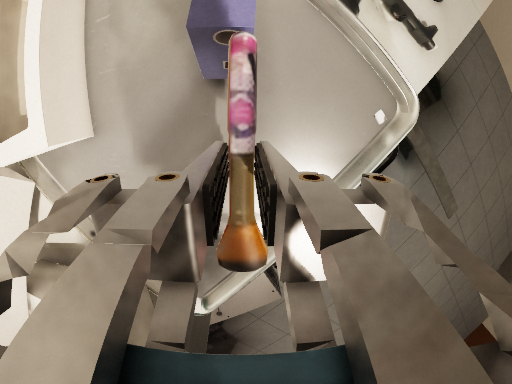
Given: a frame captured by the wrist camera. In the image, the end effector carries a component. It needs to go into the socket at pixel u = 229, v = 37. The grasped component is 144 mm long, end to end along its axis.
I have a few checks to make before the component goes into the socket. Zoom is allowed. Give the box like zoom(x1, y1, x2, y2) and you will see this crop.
zoom(190, 0, 370, 180)
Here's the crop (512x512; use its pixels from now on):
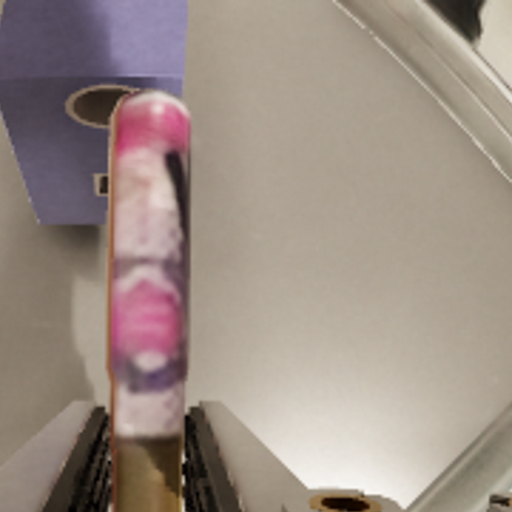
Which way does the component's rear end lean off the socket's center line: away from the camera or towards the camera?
Away
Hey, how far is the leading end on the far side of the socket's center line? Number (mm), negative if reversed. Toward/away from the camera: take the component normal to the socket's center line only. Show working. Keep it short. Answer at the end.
Leading end at (151, 100), socket at (111, 107)
Gap along the axis ≈ 11.4 mm
Pushed straight in, it lands at (154, 61)
Its miss has a component of 49.0 px towards the camera
Scale that way ≈ 2.56 px/mm
Offset = 49.0 / 2.56 = 19.1 mm
=> -19.1
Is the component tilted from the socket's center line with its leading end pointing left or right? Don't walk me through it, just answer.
Left
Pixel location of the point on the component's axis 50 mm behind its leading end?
(147, 330)
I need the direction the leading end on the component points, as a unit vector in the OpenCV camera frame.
[0.01, -0.98, -0.19]
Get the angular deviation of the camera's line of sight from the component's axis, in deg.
63°
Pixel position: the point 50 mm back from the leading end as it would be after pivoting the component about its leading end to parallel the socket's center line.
(139, 319)
